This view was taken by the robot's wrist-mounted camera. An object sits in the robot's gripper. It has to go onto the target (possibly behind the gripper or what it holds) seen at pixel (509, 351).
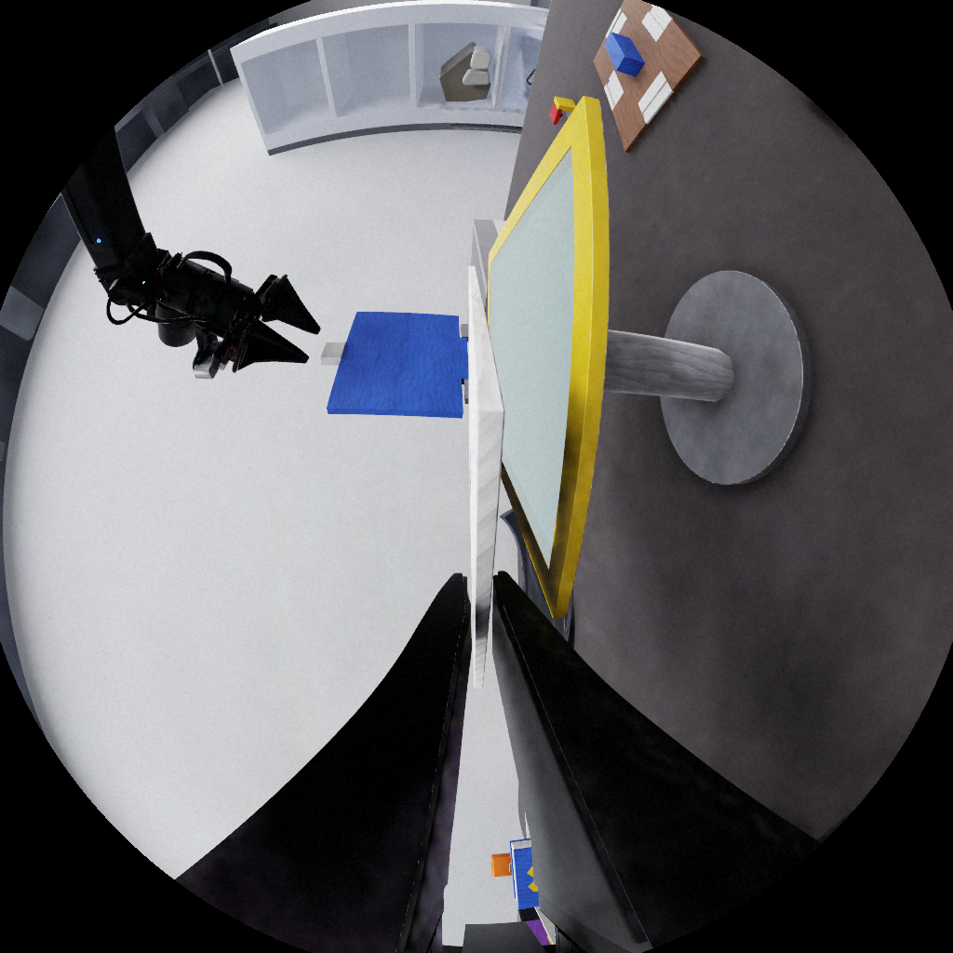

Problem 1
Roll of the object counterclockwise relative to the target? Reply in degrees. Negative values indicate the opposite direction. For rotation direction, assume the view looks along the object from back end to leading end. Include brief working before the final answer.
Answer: Across its leading end, its midline runs from [477, 535] to [480, 290]
Matched to the target, that would run from [478, 561] to [478, 289]
So it's rolled about 18° clockwise
So: -18

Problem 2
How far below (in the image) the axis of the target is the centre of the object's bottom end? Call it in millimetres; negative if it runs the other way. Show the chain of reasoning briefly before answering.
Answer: Leading end at [478, 440], target at [509, 351]
Gap along the axis ≈ 10.9 mm
Pushed straight on, it lands at [509, 440]
Its miss has a component of 89.3 px down in the image
Scale that way ≈ 2.82 px/mm
Offset = 89.3 / 2.82 = 31.7 mm
So: 31.7

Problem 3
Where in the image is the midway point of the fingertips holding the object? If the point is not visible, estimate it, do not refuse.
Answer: [481, 579]

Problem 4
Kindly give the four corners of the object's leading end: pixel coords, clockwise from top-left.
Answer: [475, 266], [505, 409], [482, 688], [474, 446]

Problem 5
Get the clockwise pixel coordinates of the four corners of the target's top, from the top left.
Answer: [583, 92], [552, 622], [485, 438], [488, 253]

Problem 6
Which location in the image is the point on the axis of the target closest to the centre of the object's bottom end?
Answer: [478, 350]
